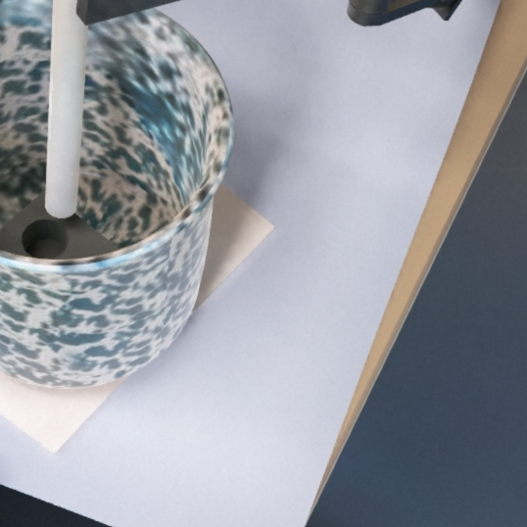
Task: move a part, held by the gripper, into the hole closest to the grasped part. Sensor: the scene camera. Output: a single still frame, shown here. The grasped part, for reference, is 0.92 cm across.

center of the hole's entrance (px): [45, 239]
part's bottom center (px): [60, 209]
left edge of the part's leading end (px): [46, 210]
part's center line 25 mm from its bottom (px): [63, 154]
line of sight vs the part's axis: 37°
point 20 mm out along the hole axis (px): [43, 203]
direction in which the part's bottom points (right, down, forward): [-0.10, 0.57, 0.81]
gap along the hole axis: 5.1 mm
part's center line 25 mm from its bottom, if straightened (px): [59, 162]
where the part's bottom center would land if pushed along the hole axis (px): [61, 219]

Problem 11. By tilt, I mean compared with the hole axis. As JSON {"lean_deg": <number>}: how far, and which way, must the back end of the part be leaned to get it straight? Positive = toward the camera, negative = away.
{"lean_deg": 6}

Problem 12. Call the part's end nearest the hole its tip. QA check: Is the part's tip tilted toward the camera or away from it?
The tip is tilted 6° toward the camera.

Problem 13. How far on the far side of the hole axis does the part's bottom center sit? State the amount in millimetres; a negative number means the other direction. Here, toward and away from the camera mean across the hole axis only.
6.6

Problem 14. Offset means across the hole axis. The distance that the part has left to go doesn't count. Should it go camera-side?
Yes.

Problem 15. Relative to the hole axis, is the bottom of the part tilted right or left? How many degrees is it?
left, 3°

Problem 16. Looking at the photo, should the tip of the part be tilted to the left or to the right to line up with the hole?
To the right.

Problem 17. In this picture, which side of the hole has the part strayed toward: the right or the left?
It has strayed toward the right.

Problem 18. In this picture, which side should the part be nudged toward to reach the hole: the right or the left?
It should be nudged toward the left.
